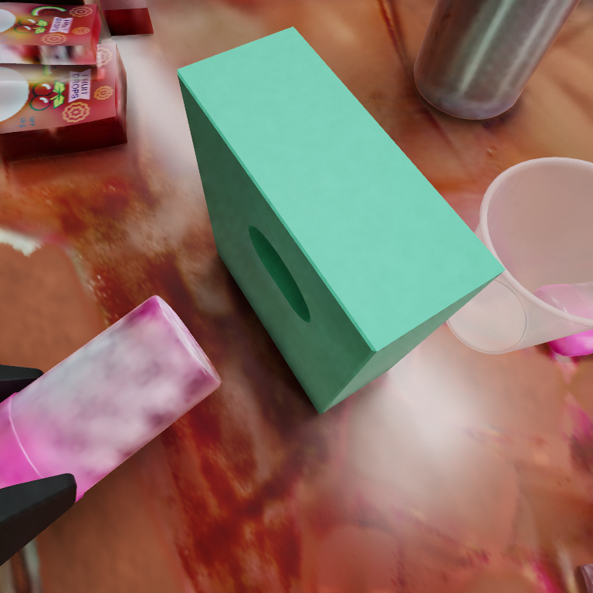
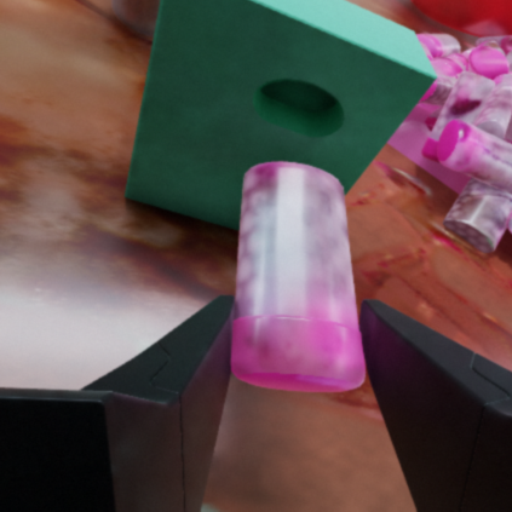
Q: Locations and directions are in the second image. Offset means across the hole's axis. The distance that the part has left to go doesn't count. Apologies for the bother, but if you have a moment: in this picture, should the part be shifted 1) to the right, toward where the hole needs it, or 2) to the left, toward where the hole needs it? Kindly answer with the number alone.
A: 1
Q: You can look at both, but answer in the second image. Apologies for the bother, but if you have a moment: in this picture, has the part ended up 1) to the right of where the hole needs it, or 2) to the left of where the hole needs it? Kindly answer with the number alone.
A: 2
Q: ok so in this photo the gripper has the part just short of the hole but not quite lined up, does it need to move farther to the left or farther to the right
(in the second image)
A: farther to the right
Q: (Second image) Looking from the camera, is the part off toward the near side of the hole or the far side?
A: Far side
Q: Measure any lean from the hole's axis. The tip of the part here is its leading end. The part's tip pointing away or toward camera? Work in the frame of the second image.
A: toward
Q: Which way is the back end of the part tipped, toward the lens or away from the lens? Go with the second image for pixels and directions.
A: Away from the lens
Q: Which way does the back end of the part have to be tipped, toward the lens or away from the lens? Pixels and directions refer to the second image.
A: Toward the lens
